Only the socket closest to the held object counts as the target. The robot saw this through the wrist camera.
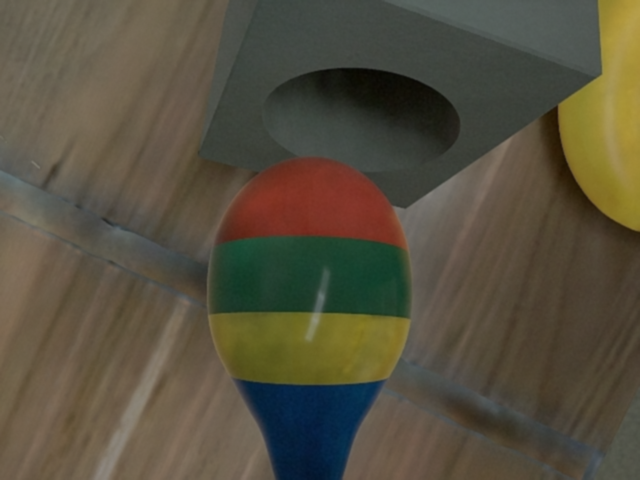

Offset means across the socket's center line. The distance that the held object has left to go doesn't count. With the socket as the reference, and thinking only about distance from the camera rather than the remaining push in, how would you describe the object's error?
Closer to the camera than the target
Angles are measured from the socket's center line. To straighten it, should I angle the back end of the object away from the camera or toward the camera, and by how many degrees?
Toward the camera, 10 degrees
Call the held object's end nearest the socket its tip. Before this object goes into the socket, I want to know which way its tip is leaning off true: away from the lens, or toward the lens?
Toward the lens
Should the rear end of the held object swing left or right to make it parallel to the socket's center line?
Left
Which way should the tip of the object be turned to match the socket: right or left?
Right
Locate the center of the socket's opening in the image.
(359, 127)
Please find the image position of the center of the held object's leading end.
(311, 159)
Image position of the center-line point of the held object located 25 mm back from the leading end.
(310, 245)
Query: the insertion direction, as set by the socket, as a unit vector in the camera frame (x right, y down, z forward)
[0.11, -0.94, 0.33]
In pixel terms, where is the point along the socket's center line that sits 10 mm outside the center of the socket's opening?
(356, 157)
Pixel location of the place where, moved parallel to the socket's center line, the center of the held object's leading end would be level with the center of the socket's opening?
(316, 118)
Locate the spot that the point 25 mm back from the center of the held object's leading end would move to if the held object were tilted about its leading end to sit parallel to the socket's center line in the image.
(301, 240)
